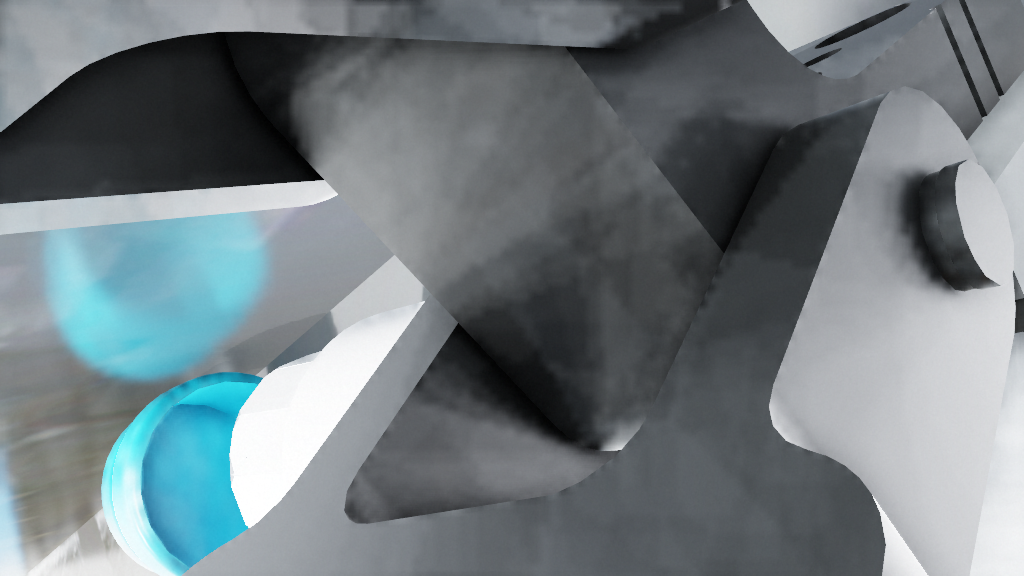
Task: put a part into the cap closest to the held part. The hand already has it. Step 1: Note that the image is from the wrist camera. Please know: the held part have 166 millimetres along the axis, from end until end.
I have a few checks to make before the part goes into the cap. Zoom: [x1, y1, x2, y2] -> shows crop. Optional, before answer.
[50, 56, 570, 576]
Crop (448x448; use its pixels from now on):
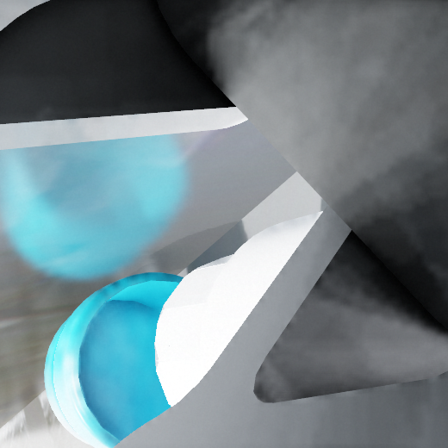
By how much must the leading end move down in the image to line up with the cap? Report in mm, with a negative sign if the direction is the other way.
0.2
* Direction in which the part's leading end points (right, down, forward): [-0.60, 0.15, 0.79]
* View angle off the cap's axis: 23°
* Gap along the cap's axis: 34.7 mm
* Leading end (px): (240, 347)
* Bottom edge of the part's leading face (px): (253, 439)
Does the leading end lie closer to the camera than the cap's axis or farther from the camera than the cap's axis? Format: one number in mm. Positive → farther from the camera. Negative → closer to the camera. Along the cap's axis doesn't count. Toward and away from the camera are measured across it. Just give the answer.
0.3
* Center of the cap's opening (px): (162, 363)
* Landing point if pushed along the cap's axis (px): (163, 362)
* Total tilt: 3°
